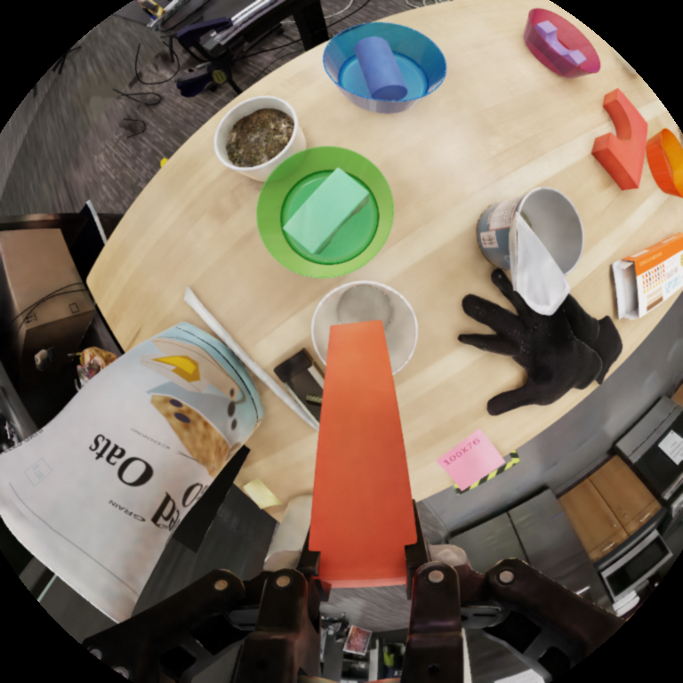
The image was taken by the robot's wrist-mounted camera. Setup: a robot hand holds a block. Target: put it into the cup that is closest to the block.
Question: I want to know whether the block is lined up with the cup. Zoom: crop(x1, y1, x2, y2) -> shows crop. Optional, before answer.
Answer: crop(220, 250, 530, 560)
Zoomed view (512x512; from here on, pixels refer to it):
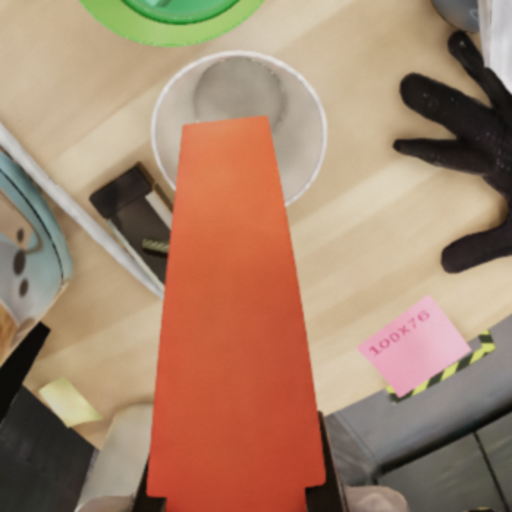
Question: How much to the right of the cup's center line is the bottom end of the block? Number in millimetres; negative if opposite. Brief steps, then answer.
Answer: Leading end at (229, 155), cup at (238, 139)
Gap along the axis ≈ 5.8 mm
Pushed straight in, it lands at (229, 151)
Its miss has a component of 8.4 px to the left
Scale that way ≈ 2.27 px/mm
Offset = 8.4 / 2.27 = 3.7 mm
=> -3.7
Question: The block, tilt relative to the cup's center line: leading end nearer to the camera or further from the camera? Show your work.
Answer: Leading end at (229, 155)
50 mm back along its center line: (233, 238)
If it were straight, that would be at (226, 202)
The difference has a component of 38.5 px further from the camera
At about 2.67 px/mm, that's 38.5 / 2.67 = 14.4 mm
Its tail end leans asin(14.4 / 50) = 17° that way, so its leading end points nearer to the camera
=> nearer
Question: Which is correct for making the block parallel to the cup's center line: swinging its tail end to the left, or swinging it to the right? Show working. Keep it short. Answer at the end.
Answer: Leading end at (229, 155)
50 mm back along its center line: (233, 238)
If it were straight, that would be at (226, 202)
The difference has a component of 8.5 px to the right
At about 2.98 px/mm, that's 8.5 / 2.98 = 2.9 mm
Its tail end leans asin(2.9 / 50) = 3° that way, so its leading end points to the left
=> left
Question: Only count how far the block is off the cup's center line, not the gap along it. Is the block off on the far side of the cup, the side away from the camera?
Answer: Yes
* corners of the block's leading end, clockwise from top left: (182, 123), (267, 113), (272, 184), (195, 192)
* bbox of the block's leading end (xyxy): [182, 113, 272, 192]
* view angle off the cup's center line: 16°
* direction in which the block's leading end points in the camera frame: [0.02, -0.56, 0.83]
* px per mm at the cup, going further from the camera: 2.2
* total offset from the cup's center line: 6.7 mm
